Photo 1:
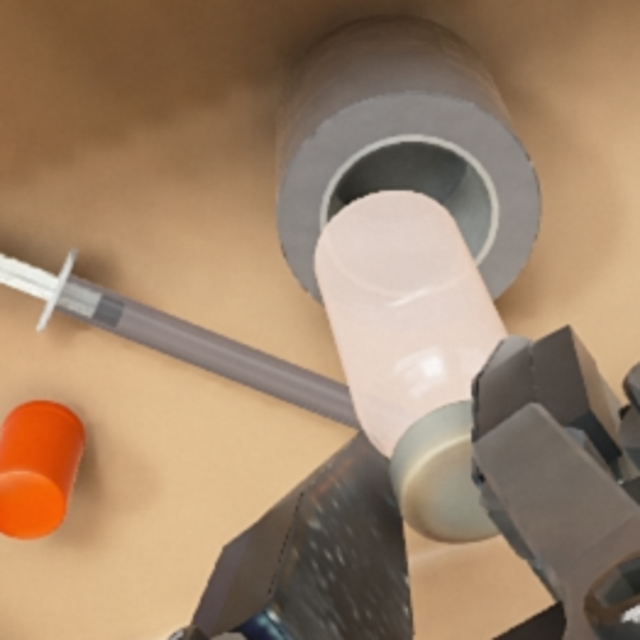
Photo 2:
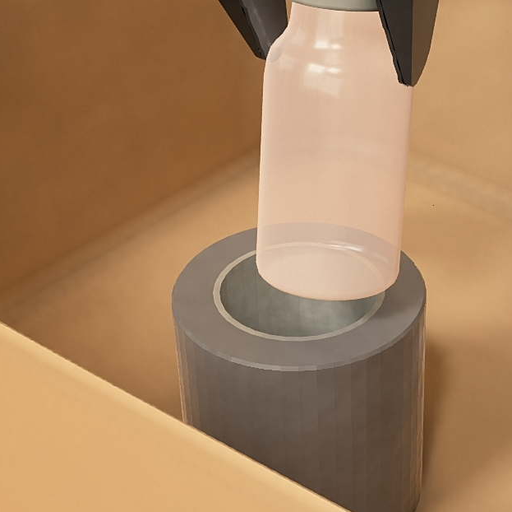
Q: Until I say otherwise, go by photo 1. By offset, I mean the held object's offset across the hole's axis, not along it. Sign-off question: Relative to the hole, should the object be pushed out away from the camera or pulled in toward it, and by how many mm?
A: In toward the camera, 2.2 mm

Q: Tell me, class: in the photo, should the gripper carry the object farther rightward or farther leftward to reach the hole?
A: It should carry it farther rightward.

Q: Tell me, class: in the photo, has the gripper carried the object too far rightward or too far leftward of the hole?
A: It has carried it too far leftward.

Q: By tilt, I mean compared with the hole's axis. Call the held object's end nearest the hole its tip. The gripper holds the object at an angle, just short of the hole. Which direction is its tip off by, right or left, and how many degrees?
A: Left, 7 degrees

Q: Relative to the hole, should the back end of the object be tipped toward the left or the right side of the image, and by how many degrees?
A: Toward the left side, 7 degrees

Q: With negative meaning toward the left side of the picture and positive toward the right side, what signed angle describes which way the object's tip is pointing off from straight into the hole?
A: -7°

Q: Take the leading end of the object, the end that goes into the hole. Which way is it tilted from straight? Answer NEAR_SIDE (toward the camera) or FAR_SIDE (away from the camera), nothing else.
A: NEAR_SIDE
